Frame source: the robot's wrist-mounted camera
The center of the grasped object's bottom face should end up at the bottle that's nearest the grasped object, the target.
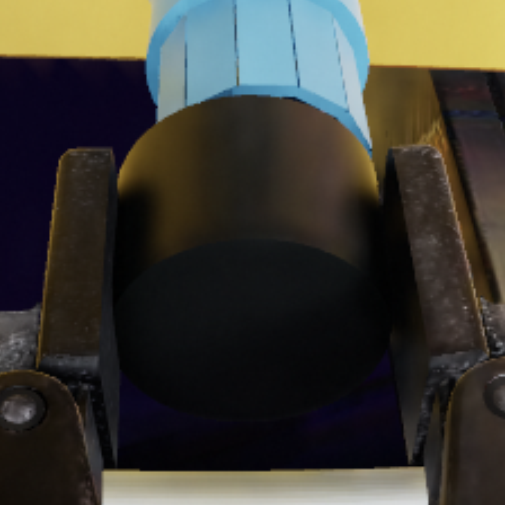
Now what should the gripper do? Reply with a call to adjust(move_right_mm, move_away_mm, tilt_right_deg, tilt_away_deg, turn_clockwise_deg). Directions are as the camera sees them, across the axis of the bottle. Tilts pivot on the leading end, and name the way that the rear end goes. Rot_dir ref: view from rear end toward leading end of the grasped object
adjust(2.6, -1.8, 0, 0, 0)
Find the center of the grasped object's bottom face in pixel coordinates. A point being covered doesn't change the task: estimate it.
[246, 198]
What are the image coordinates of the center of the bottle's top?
[263, 172]
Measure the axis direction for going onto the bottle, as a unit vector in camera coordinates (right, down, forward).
[-0.09, -0.62, 0.78]
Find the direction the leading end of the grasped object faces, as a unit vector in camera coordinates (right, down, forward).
[-0.08, -0.62, 0.78]
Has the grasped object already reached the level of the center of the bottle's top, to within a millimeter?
no
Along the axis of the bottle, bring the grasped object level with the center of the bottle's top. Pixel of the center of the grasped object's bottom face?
[246, 182]
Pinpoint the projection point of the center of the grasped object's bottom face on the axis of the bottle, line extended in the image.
[264, 187]
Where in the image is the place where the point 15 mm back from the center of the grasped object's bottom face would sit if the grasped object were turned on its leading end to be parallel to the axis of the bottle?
[251, 273]
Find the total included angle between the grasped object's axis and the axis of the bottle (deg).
0
